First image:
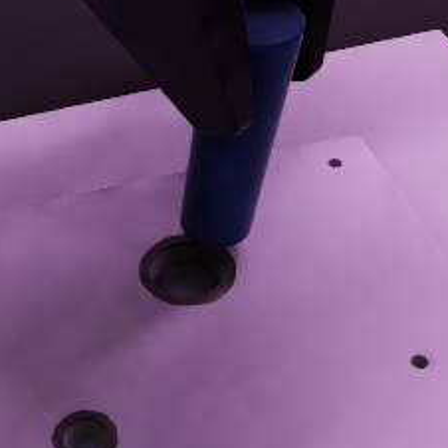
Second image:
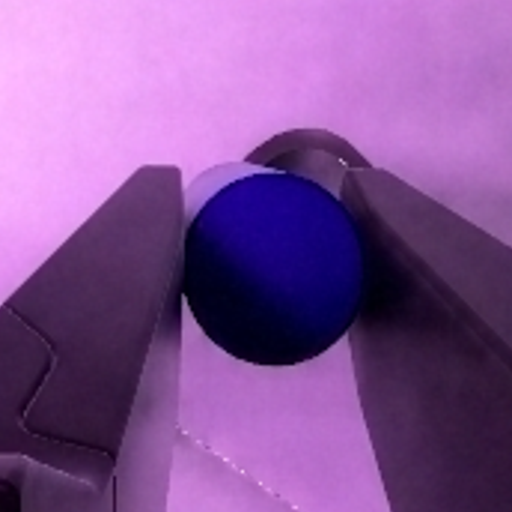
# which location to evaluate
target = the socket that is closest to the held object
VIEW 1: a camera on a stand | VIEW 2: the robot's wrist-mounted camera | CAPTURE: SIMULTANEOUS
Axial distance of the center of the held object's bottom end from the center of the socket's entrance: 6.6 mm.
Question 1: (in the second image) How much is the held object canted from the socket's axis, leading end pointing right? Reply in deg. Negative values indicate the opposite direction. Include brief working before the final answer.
Leading end at [235, 225]
30 mm back along its center line: [256, 247]
If it were straight, that would be at [256, 275]
The difference has a component of 0.6 px left
At about 9.72 px/mm, that's 0.6 / 9.72 = 0.1 mm
Its back end leans asin(0.1 / 30) = 0° that way
Answer: 0

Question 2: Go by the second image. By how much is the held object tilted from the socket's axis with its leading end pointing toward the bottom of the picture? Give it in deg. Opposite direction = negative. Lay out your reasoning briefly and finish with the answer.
Leading end at [235, 225]
30 mm back along its center line: [256, 247]
If it were straight, that would be at [256, 275]
The difference has a component of 28.2 px toward the top of the picture
At about 10.03 px/mm, that's 28.2 / 10.03 = 2.8 mm
Its back end leans asin(2.8 / 30) = 5° that way, so its leading end points toward the bottom of the picture
Answer: +5

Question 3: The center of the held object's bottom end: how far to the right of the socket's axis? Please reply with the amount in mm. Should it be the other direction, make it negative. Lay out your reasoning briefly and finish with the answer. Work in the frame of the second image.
Leading end at [235, 225], socket at [306, 212]
Gap along the axis ≈ 6.6 mm
Pushed straight in, it lands at [232, 216]
Its miss has a component of 74.0 px left
Scale that way ≈ 7.35 px/mm
Offset = 74.0 / 7.35 = 10.1 mm
Answer: -10.1

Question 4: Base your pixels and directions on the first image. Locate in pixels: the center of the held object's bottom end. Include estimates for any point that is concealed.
[215, 222]

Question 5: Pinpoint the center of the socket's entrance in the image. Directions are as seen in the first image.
[186, 268]

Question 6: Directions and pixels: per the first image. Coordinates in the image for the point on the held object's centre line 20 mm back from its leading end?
[229, 153]

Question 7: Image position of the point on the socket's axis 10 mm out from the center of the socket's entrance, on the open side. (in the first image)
[188, 237]

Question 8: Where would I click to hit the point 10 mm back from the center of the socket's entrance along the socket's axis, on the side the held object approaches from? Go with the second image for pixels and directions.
[317, 225]

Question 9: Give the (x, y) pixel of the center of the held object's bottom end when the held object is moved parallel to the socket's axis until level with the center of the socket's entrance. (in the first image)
[213, 243]

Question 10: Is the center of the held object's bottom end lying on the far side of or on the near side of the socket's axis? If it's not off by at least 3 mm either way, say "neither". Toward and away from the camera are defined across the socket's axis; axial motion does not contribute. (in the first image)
far side

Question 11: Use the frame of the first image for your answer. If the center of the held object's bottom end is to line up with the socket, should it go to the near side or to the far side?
near side

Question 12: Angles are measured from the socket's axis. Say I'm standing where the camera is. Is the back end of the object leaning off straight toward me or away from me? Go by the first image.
Toward

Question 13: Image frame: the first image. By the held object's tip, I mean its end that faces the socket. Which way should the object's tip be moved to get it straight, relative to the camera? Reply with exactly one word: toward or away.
toward
